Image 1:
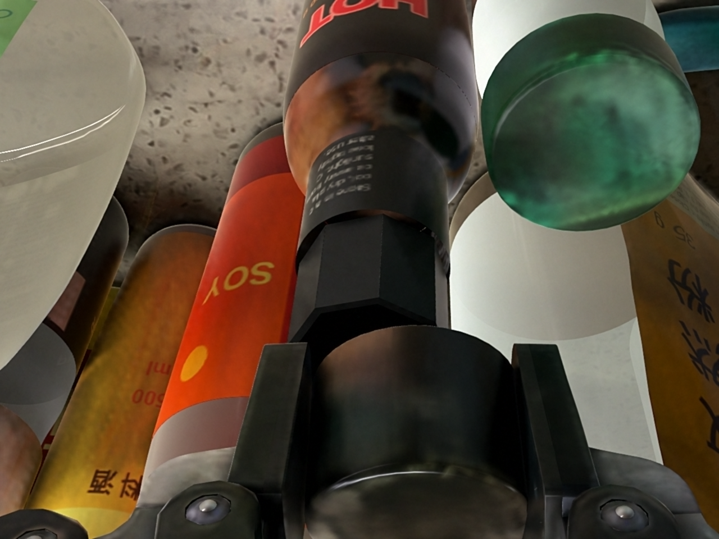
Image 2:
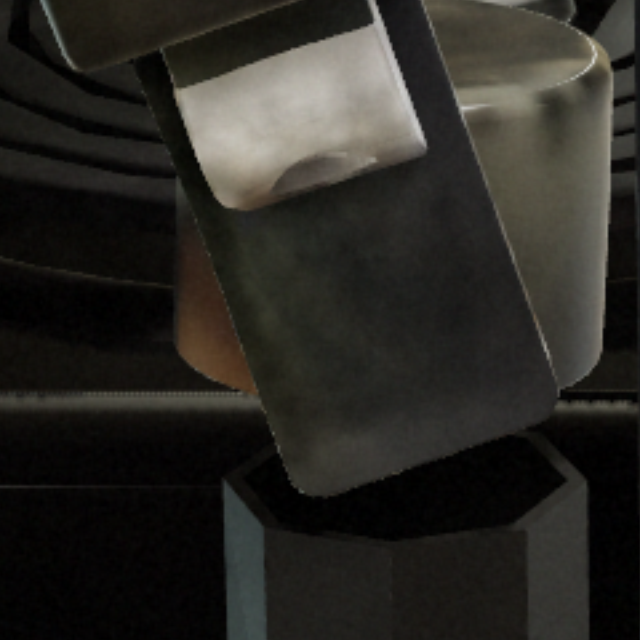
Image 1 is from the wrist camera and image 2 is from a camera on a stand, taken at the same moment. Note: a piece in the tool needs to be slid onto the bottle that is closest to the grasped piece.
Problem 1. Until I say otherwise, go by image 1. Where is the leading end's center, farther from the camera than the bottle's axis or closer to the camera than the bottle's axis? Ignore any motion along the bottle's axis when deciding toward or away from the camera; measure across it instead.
closer
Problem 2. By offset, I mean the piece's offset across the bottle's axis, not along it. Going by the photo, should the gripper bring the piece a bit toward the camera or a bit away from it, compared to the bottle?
A bit away from the camera, 0.7 mm.
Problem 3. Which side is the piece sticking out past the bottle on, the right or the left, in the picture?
right
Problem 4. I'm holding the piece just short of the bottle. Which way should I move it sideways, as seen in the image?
Left.
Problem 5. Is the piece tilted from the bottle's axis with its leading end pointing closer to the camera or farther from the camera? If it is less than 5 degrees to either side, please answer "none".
none
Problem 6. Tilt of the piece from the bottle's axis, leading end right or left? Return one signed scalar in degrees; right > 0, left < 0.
-1.3
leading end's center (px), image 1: x=414, y=389
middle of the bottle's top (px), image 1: x=368, y=354
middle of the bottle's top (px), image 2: x=402, y=479
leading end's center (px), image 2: x=387, y=348
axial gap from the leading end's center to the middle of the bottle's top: 0.0079 m
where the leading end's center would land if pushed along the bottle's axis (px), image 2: x=389, y=442
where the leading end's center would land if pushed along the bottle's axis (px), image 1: x=414, y=353
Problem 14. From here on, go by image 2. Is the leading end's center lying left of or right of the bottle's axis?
left
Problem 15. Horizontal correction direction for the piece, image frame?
right
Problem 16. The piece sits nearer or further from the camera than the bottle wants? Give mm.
Further, 8.0 mm.
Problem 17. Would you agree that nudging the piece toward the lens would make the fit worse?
No
